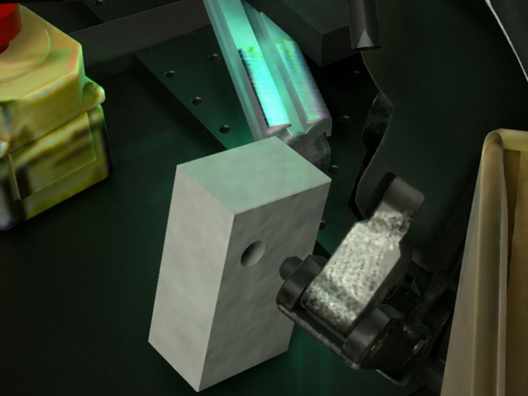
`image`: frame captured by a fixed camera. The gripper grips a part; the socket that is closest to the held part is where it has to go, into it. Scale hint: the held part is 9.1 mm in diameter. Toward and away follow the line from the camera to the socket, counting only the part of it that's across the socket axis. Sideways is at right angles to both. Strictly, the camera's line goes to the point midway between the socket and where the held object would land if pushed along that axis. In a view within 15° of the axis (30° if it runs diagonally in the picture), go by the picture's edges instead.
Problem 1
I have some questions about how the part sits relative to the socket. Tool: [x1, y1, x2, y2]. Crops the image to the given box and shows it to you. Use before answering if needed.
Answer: [200, 200, 310, 310]
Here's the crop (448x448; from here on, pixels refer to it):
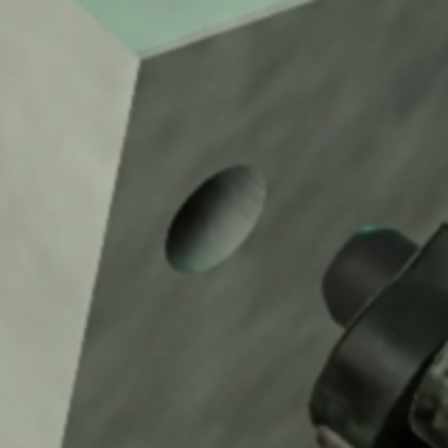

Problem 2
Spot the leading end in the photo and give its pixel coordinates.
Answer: (348, 262)

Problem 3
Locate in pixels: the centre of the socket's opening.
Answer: (215, 219)

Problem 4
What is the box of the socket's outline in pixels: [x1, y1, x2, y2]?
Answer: [165, 165, 265, 273]

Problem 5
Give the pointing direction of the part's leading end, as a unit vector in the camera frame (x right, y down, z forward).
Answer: [-0.76, -0.54, 0.37]

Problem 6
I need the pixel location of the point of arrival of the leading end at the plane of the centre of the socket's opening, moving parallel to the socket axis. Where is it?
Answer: (231, 161)

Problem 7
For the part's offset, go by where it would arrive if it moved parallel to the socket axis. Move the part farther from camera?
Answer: Yes

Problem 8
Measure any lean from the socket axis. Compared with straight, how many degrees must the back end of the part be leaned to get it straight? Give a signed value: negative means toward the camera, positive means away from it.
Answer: -12°
